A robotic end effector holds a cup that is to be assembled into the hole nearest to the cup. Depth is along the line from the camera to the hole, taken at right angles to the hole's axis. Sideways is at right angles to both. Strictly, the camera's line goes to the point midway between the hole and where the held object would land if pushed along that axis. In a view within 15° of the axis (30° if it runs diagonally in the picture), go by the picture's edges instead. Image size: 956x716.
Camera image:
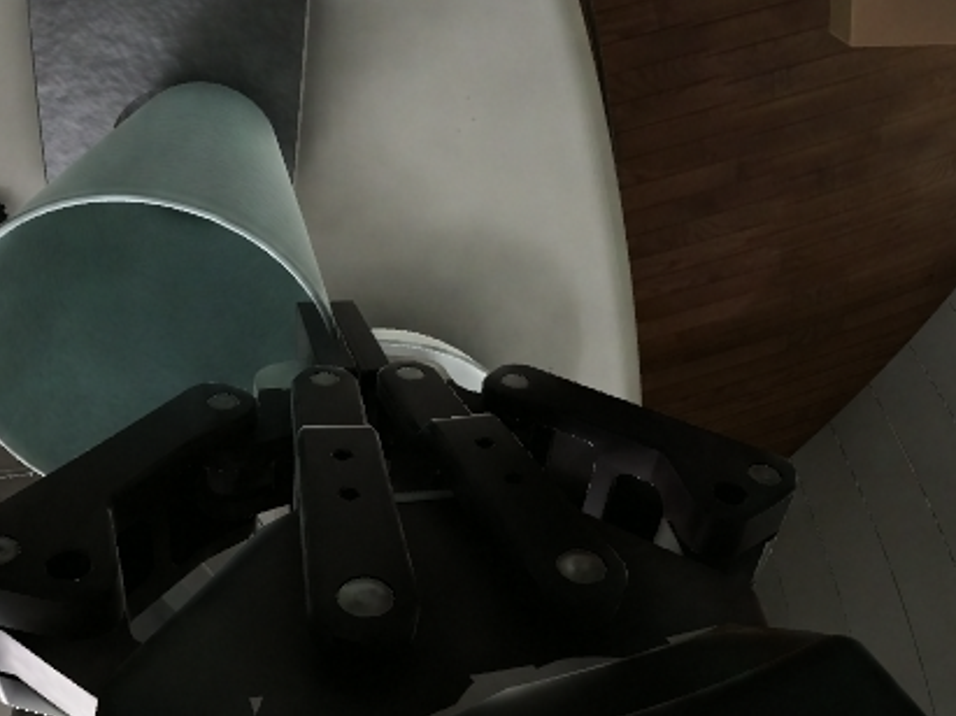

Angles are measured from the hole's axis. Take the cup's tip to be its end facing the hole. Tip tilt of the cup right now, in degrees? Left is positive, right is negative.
+3°

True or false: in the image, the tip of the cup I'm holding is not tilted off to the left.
False

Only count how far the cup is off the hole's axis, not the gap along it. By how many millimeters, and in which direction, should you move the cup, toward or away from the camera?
8.3 mm away from the camera

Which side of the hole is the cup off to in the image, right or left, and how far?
Right, 5.1 mm

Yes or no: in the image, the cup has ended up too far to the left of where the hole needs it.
No

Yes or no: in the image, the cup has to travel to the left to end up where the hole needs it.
Yes

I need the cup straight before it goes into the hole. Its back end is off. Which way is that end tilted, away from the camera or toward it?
Toward the camera.

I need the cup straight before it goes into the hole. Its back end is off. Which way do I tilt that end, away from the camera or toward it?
Away from the camera.

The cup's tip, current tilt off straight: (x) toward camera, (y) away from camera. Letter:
y
